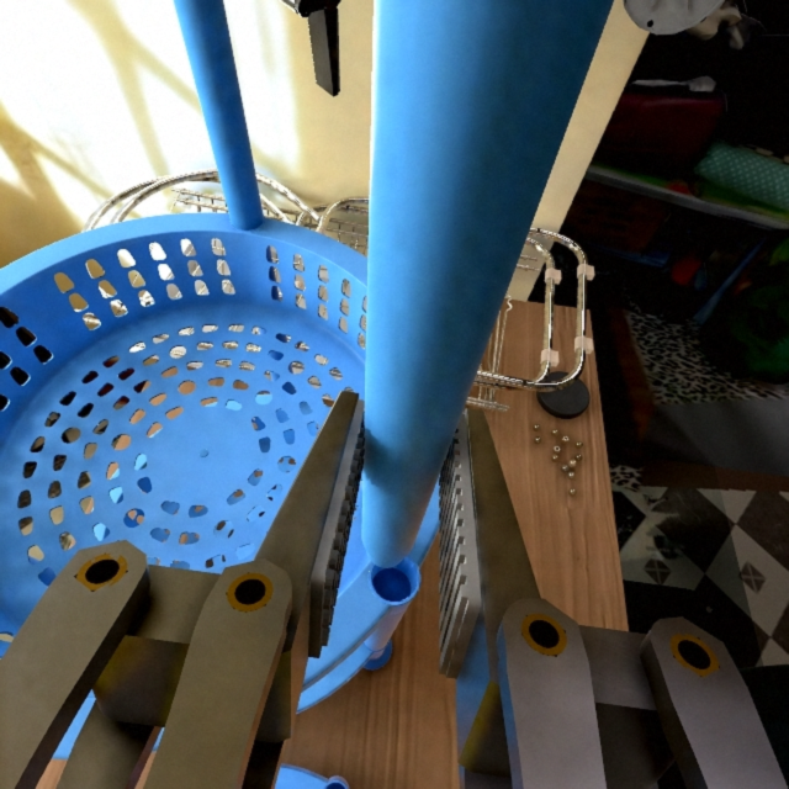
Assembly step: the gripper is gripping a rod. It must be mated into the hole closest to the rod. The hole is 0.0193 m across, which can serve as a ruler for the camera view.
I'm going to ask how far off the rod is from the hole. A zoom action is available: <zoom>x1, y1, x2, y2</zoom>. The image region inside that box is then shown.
<zoom>320, 490, 460, 630</zoom>
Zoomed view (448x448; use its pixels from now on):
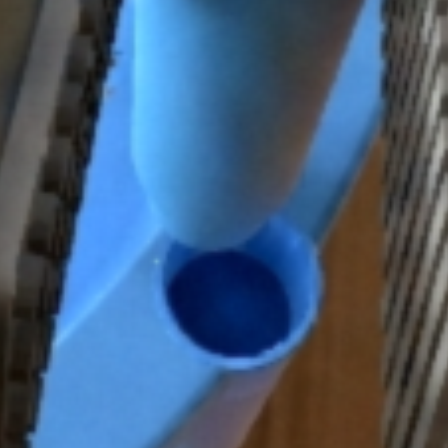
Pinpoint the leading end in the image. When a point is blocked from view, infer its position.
[210, 185]
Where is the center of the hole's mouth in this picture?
[237, 279]
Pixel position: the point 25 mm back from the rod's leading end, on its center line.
[221, 130]
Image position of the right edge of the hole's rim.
[310, 280]
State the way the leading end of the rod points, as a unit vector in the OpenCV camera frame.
[-0.06, 0.53, 0.85]
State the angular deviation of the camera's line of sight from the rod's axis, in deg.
15
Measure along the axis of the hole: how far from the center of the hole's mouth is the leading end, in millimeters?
Can't tell exactly when looking along the axis: probably 0 to 14 mm. A side view would settle it.
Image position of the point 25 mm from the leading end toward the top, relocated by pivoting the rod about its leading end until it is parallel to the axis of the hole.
[221, 131]
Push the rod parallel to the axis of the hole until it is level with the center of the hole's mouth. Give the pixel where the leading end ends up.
[208, 197]
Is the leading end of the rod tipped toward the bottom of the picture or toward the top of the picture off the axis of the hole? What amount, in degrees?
0°
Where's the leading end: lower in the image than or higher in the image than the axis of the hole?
higher
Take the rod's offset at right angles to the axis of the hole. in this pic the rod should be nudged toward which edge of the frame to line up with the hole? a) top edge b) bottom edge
b
